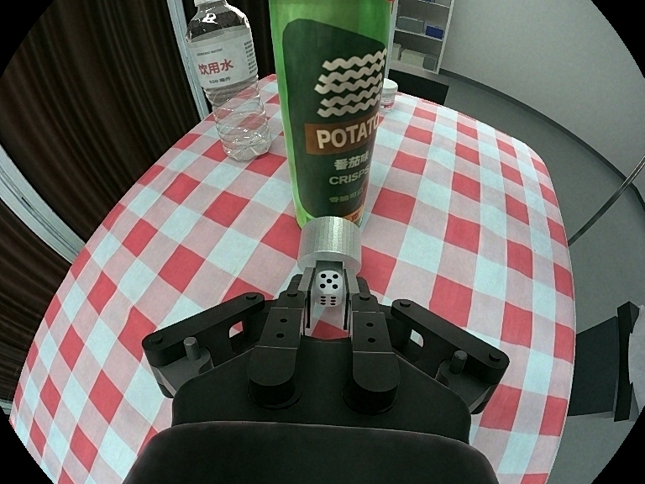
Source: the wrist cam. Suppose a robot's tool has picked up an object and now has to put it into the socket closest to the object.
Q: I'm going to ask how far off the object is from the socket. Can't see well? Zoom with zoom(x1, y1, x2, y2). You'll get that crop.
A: zoom(280, 220, 380, 320)
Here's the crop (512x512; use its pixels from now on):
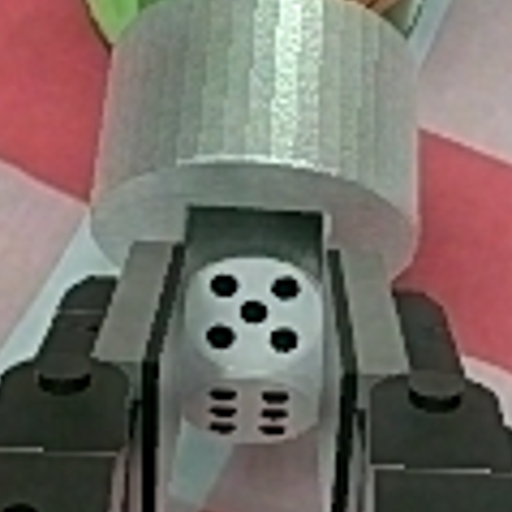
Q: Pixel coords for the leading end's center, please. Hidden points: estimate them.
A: [254, 293]
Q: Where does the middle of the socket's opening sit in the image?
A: [252, 243]
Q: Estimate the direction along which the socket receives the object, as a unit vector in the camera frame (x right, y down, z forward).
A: [0.07, -0.84, 0.53]
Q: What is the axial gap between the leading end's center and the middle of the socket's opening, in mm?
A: 6.3 mm
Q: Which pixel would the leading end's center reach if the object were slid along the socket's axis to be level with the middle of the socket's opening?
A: [257, 249]
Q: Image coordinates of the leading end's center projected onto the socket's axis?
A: [249, 287]
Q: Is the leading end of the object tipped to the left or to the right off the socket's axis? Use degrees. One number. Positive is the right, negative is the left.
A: -1
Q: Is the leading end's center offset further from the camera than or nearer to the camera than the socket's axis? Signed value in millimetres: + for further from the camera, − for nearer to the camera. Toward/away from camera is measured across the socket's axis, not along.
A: +1.7
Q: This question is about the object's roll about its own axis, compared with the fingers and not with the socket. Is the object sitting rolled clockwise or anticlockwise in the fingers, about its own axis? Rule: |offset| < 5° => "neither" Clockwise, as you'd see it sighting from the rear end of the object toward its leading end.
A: neither
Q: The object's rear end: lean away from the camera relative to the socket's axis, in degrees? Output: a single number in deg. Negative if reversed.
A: -10
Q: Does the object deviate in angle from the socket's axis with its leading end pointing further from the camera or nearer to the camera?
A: Further
